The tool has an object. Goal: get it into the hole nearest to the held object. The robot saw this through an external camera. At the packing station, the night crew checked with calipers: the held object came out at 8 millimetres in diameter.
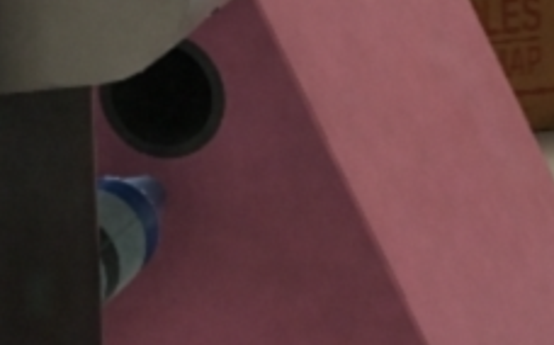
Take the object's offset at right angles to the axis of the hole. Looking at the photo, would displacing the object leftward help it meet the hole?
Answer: Yes
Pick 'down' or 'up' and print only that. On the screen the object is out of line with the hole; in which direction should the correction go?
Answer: up
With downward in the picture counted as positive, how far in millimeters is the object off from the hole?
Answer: +7.2 mm
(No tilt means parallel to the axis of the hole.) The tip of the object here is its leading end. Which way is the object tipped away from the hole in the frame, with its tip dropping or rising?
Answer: dropping
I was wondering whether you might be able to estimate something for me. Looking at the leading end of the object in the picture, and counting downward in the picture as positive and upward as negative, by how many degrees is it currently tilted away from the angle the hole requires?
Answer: +3°
